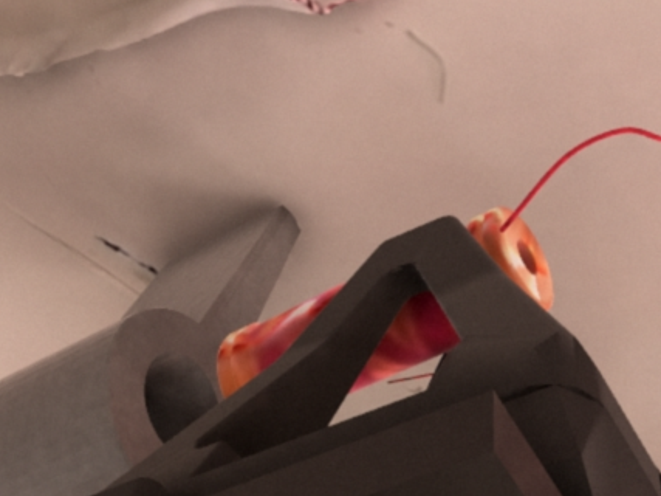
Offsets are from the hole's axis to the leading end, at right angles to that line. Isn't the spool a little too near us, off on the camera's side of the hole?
No
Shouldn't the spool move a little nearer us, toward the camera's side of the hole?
Yes
